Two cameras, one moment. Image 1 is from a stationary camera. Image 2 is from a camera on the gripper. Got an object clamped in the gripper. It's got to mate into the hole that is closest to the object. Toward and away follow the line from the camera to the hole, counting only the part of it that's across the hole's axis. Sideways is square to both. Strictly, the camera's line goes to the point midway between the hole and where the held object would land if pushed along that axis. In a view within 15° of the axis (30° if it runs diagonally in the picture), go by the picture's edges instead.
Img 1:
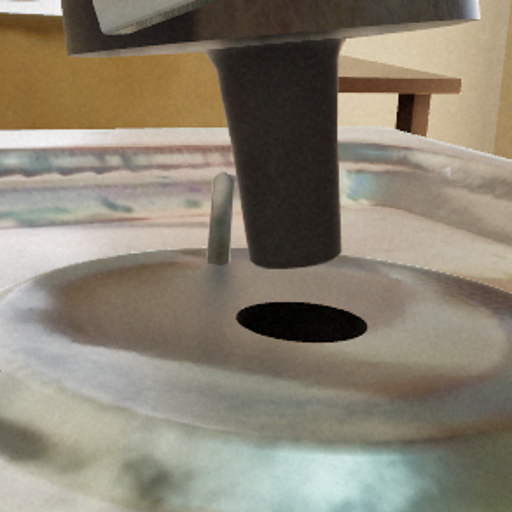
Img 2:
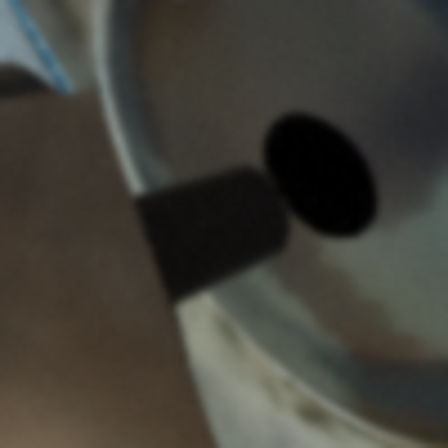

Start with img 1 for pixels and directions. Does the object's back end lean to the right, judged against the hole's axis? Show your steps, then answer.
Leading end at [296, 260]
30 mm back along its center line: [278, 71]
If it were straight, that would be at [312, 71]
The difference has a component of 34.3 px to the left
At about 6.48 px/mm, that's 34.3 / 6.48 = 5.3 mm
Its back end leans asin(5.3 / 30) = 10° that way, so its leading end points to the right
Answer: No

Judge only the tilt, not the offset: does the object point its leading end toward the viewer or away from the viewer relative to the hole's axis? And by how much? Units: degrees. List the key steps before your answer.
If it were straight, the object would be seen about 75° from end-on
It's seen about 80° from end-on
Its back end leans 80 - 75 = 5° away from the viewer, so its leading end points toward the viewer
Answer: 5° toward
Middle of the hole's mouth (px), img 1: [302, 321]
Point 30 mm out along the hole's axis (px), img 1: [318, 137]
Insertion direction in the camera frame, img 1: [-0.09, 0.98, 0.18]
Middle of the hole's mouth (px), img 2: [317, 176]
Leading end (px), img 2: [260, 209]
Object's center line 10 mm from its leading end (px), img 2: [205, 231]
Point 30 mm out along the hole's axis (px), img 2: [174, 276]
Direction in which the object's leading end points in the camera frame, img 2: [0.89, -0.32, 0.33]
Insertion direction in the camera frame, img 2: [0.79, -0.48, 0.39]
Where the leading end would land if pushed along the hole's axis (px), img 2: [307, 177]
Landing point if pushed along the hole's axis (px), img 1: [290, 323]
